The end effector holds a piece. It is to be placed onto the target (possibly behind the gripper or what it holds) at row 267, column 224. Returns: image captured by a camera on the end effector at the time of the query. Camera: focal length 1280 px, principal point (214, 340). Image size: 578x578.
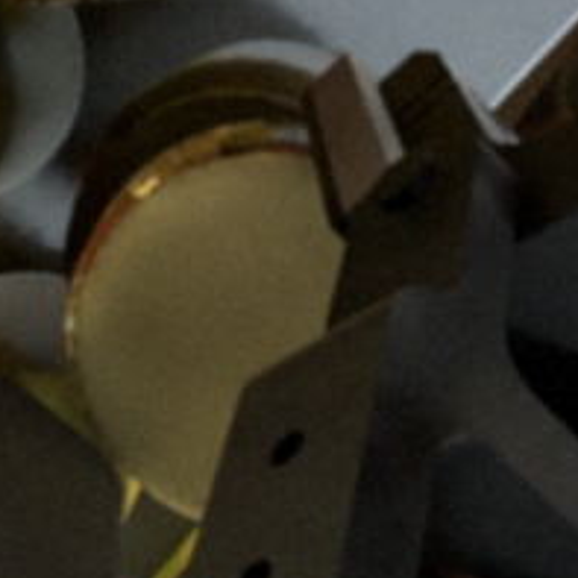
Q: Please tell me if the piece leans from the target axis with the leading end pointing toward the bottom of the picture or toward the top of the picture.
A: up
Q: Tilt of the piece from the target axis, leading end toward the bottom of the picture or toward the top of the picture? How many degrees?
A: 4° up
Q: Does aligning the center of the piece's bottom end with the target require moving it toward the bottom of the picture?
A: no
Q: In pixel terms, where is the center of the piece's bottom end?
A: (278, 324)
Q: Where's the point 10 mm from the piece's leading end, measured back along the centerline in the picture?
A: (269, 351)
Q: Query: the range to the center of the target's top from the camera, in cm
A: 16.9 cm
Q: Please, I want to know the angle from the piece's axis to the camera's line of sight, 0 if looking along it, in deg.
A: 20
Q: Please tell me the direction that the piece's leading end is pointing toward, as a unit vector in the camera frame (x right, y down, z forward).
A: [0.15, -0.34, 0.93]
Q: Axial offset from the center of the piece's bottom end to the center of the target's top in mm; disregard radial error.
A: Can't tell exactly from nearly end-on: probably 0 to 17 mm. A side view would settle it.
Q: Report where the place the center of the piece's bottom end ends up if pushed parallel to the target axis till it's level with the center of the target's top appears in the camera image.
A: (284, 304)
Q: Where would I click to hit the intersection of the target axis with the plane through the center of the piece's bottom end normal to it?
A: (214, 284)
